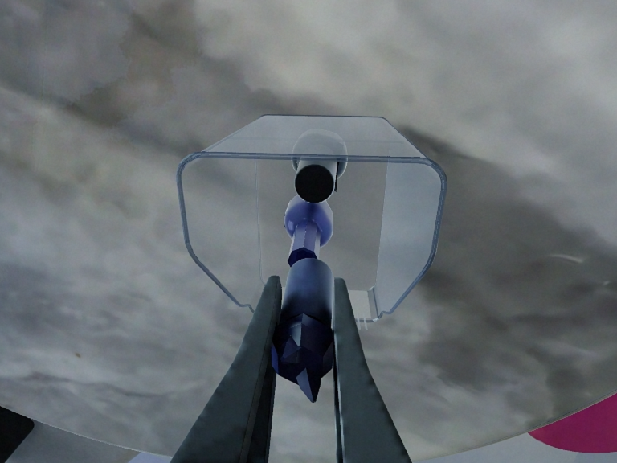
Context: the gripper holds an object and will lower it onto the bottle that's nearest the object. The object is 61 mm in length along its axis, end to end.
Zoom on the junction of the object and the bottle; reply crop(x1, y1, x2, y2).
crop(180, 200, 360, 380)
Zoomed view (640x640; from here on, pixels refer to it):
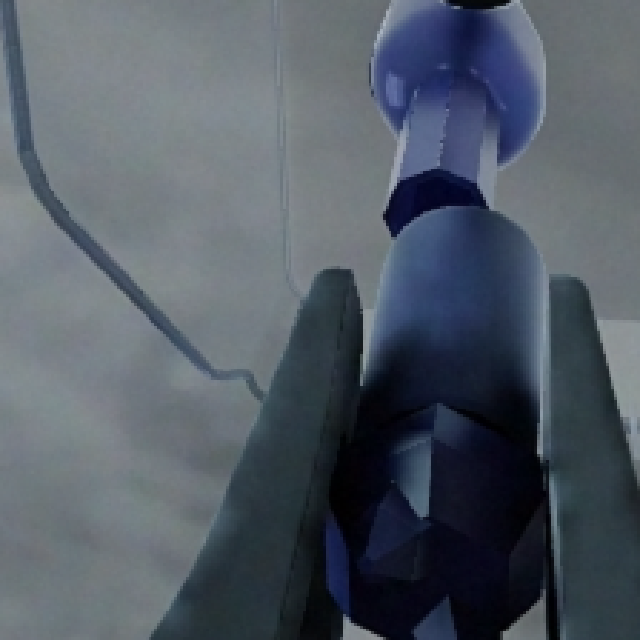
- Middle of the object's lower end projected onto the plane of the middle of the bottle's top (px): [475, 192]
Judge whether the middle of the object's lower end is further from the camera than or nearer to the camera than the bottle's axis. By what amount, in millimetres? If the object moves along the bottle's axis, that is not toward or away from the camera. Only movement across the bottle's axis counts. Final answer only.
5 mm nearer
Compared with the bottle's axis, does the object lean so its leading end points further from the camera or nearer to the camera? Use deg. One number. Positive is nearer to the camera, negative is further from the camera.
-1
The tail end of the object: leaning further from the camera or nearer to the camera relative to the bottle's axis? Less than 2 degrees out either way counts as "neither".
neither
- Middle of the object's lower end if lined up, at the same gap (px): [422, 304]
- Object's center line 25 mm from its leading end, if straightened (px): [450, 396]
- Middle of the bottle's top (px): [437, 218]
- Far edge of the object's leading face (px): [453, 346]
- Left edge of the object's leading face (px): [383, 265]
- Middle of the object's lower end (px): [464, 277]
